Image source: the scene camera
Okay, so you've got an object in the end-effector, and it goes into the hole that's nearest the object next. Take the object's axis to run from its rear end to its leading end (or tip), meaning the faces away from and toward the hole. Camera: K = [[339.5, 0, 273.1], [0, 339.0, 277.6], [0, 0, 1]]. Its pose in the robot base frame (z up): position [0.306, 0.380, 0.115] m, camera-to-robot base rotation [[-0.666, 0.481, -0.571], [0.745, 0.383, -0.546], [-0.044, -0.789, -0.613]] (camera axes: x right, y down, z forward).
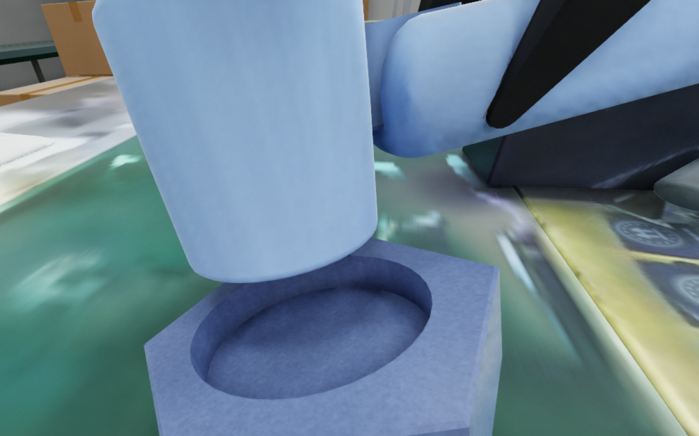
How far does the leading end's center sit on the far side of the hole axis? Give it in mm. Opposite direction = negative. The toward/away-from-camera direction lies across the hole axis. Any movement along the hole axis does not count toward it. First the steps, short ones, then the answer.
Leading end at [281, 238], hole at [302, 308]
Gap along the axis ≈ 12.4 mm
Pushed straight in, it lands at [293, 276]
Its miss has a component of 32.7 px to the far side
Scale that way ≈ 1.68 px/mm
Offset = 32.7 / 1.68 = 19.5 mm
Answer: 19.5
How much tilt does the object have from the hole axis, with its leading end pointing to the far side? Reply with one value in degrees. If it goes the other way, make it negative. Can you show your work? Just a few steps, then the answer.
If it were straight, the object would be seen about 73° from end-on
It's seen about 70° from end-on
Its rear end leans 73 - 70 = 3° to the near side, so its leading end points to the far side
Answer: 3
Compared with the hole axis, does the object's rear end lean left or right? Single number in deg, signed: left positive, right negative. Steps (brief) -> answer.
Leading end at [281, 238]
50 mm back along its center line: [231, 23]
If it were straight, that would be at [217, 30]
The difference has a component of 15.3 px right
At about 4.61 px/mm, that's 15.3 / 4.61 = 3.3 mm
Its rear end leans asin(3.3 / 50) = 4° that way, so its leading end points left
Answer: -4
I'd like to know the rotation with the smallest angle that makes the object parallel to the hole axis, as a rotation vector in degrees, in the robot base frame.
[4, 1, 0]
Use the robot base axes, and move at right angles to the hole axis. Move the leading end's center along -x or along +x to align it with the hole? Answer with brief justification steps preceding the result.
Move right ≈ -0.1 mm, along [-0.74, 0.63, 0.22]
Move to the far side ≈ -19.5 mm, along [-0.67, -0.70, -0.25]
x: -0.1 × -0.74 + -19.5 × -0.67 = 13.1 mm
Answer: +x
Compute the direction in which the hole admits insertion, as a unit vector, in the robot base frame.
[0.00, 0.34, -0.94]
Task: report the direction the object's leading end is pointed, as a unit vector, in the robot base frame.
[0.02, 0.26, -0.97]
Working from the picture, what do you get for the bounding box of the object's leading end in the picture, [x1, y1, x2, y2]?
[191, 206, 377, 285]
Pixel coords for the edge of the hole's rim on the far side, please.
[289, 266]
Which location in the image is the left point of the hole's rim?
[191, 342]
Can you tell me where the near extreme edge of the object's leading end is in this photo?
[293, 278]
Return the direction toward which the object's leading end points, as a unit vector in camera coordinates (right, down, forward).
[0.22, 0.87, 0.44]
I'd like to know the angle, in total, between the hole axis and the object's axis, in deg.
5°
